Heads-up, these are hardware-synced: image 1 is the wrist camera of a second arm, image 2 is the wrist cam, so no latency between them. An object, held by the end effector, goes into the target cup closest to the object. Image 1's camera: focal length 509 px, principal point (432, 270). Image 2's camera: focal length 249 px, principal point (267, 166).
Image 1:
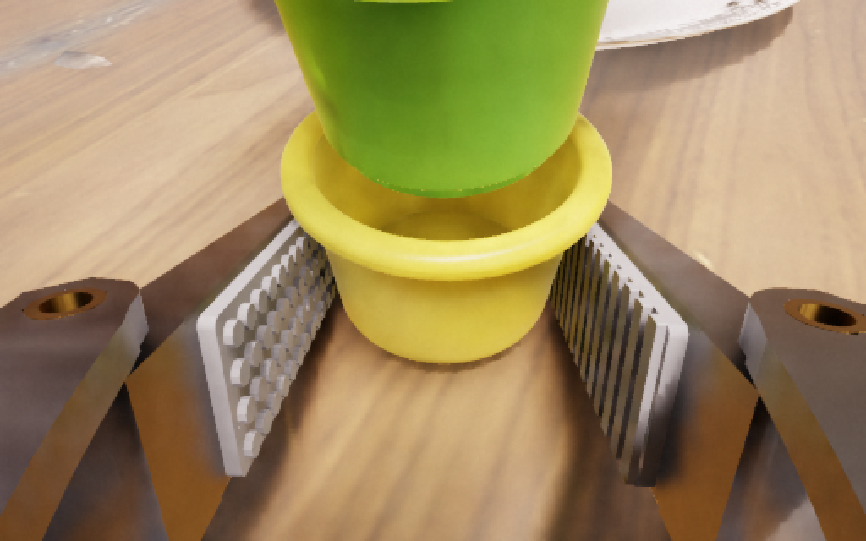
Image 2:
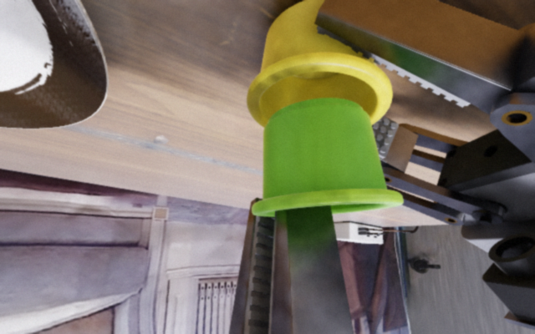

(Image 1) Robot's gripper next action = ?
Tilt the object's back end 3.2 deg right and 7.5 deg farther from the camera, pivoting on its leading end. Then slide it straight in.
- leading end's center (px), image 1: (448, 116)
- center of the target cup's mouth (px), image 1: (445, 144)
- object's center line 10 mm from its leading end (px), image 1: (446, 59)
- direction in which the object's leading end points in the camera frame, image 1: [0.06, 0.58, 0.81]
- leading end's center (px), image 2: (313, 121)
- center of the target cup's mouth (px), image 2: (315, 111)
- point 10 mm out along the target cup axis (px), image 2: (315, 134)
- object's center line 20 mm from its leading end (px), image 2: (319, 171)
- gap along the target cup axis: 4.7 mm
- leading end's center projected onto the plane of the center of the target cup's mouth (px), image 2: (314, 111)
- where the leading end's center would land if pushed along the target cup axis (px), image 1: (448, 142)
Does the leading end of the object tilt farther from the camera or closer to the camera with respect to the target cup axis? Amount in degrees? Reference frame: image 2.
5.2 deg closer
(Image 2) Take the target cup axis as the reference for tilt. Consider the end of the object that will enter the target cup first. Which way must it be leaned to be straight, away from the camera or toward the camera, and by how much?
Away from the camera, 5.2°
